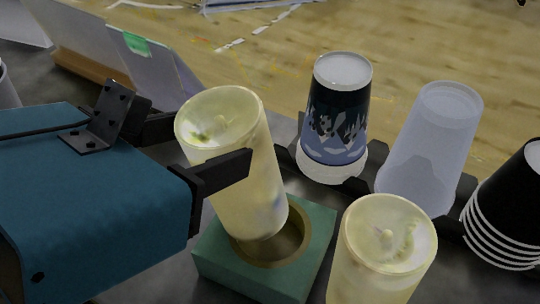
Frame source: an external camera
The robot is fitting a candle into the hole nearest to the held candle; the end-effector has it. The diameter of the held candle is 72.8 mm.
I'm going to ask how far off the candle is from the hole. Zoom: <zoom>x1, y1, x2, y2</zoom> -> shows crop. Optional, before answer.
<zoom>180, 70, 400, 290</zoom>
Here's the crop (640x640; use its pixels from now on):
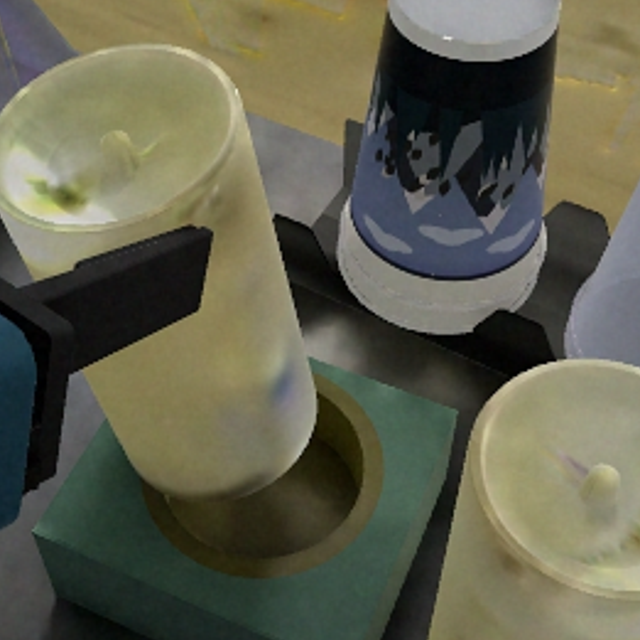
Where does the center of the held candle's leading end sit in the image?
[219, 414]
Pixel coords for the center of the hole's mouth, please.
[261, 463]
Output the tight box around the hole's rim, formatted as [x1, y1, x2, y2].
[160, 378, 364, 558]
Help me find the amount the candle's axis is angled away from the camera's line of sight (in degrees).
34
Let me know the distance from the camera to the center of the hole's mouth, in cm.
41.9 cm
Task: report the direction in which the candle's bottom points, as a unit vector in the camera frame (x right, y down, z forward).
[0.17, 0.64, 0.75]
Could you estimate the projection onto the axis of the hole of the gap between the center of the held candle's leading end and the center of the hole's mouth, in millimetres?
8.2
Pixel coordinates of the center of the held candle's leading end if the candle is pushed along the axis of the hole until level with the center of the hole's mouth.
[220, 426]
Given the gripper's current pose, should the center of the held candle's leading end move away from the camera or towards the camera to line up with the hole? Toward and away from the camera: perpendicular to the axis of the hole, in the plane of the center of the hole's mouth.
Towards
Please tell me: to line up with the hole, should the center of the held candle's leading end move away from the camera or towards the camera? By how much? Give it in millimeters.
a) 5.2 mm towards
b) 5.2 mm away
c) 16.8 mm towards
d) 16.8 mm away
c
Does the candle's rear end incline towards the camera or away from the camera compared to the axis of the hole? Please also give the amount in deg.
0°
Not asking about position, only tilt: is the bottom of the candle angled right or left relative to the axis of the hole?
Right
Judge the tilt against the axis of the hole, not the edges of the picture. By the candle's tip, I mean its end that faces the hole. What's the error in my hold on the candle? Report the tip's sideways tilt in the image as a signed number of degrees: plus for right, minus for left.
9°
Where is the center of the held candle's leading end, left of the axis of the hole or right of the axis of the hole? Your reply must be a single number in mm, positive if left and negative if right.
14.2
